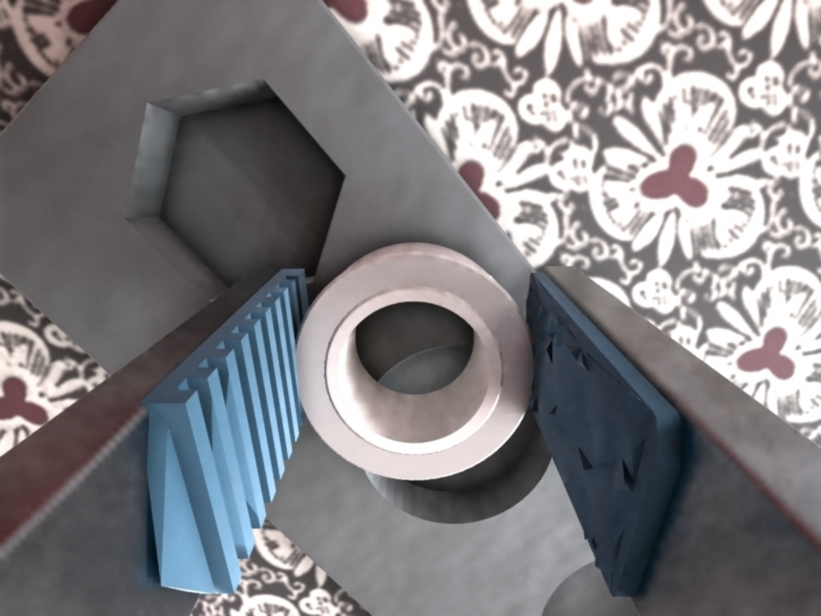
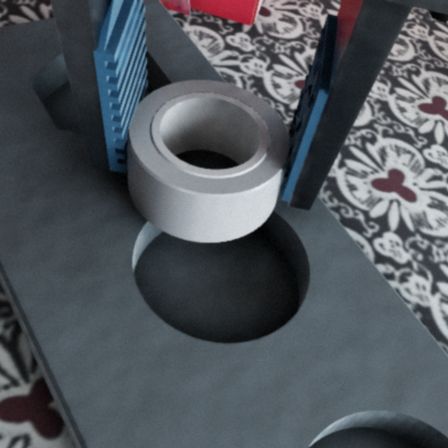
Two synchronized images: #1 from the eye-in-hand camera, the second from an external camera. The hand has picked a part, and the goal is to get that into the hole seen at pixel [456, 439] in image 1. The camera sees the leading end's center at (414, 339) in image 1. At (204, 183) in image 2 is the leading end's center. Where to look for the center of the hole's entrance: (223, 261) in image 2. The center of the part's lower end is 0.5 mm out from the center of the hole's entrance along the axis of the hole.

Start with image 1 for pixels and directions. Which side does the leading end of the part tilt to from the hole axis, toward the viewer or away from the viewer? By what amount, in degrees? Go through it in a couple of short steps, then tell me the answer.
If it were straight, the part would be seen about 18° from end-on
It's seen about 18° from end-on
Its back end leans 18 - 18 = 0°
Final answer: 0°

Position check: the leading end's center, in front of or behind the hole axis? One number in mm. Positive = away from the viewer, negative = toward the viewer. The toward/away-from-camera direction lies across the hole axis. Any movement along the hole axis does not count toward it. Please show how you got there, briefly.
Image 1: leading end at (414, 339), hole at (456, 439)
Image 2: leading end at (204, 183), hole at (223, 261)
Let g be the gap along the axis, d the offset away from image 1's camera, and s the offset to the right in image 1
s ≈ -5.7 mm
In image 1 it looks -20.5 mm out along the axis: 0.52 g + 0.85 d + 0.05 s = -20.5
In image 2 it looks 19.1 mm out along the axis: 0.56 g - 0.81 d + 0.15 s = 19.1
Solving: g = 0.7 mm, d = -24.2 mm
Final answer: -24.2

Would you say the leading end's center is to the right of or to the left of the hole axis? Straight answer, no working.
left

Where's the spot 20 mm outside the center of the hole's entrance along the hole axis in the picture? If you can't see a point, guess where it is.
(469, 501)

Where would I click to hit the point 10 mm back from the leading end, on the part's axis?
(414, 356)

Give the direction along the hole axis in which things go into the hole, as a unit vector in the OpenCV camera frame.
[0.00, -0.23, 0.97]

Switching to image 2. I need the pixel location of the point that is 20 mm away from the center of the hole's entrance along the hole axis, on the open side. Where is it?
(235, 211)

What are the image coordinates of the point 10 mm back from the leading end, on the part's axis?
(207, 157)

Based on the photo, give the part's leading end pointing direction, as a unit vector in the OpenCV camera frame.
[-0.17, 0.58, 0.79]

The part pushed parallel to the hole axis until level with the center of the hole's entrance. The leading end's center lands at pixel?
(204, 184)

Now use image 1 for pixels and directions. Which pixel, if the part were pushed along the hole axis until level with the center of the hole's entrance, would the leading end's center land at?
(414, 338)
